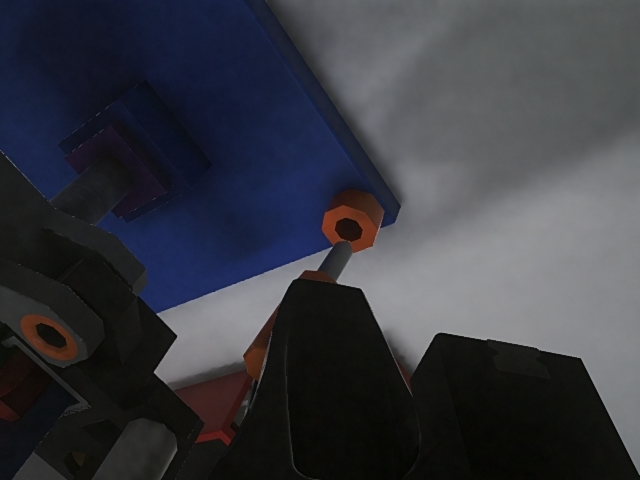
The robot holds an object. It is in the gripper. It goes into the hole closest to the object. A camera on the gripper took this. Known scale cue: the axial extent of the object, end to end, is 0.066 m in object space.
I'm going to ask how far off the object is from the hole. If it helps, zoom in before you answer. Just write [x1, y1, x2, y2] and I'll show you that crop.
[260, 190, 410, 340]
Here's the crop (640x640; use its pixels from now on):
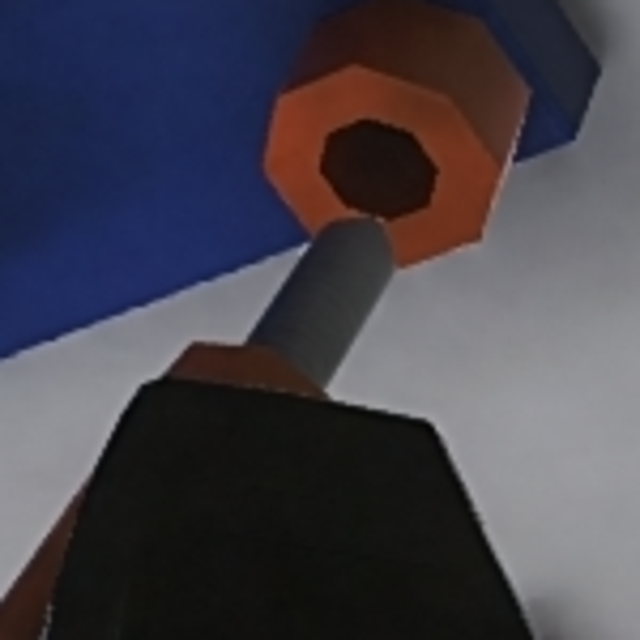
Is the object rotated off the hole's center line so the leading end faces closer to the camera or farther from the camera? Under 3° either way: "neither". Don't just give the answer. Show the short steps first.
Leading end at (369, 233)
20 mm back along its center line: (286, 364)
If it were straight, that would be at (296, 393)
The difference has a component of 20.1 px closer to the camera
At about 9.58 px/mm, that's 20.1 / 9.58 = 2.1 mm
Its rear end leans asin(2.1 / 20) = 6° that way, so its leading end points farther from the camera
So: farther
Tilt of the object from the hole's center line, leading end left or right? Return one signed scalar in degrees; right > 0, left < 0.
5
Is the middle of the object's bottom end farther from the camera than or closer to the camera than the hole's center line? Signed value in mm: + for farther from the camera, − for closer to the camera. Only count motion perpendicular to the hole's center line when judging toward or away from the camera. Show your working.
Leading end at (369, 233), hole at (378, 170)
Gap along the axis ≈ 12.9 mm
Pushed straight in, it lands at (410, 141)
Its miss has a component of 39.9 px closer to the camera
Scale that way ≈ 9.16 px/mm
Offset = 39.9 / 9.16 = 4.4 mm
So: -4.4
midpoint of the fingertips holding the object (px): (205, 574)
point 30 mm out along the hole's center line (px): (273, 397)
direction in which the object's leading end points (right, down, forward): [0.34, -0.48, 0.81]
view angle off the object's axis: 35°
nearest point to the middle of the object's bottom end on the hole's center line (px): (335, 262)
